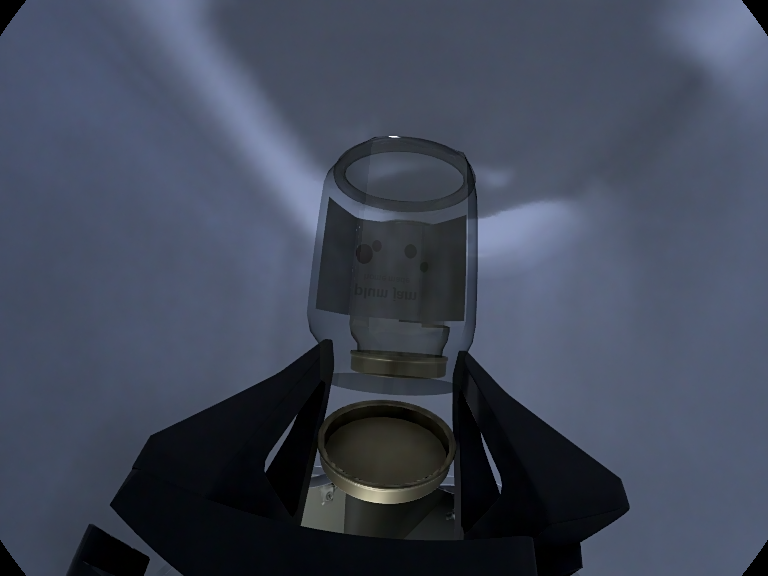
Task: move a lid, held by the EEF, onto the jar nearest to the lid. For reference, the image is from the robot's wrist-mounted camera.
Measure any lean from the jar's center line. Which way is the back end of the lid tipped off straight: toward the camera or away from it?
The back end is tipped away from the camera.
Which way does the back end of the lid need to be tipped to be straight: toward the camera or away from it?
The back end needs to be tipped toward the camera.
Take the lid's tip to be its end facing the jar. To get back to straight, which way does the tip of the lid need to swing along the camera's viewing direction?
Away from the camera
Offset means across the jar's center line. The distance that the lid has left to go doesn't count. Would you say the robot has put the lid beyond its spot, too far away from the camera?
Yes
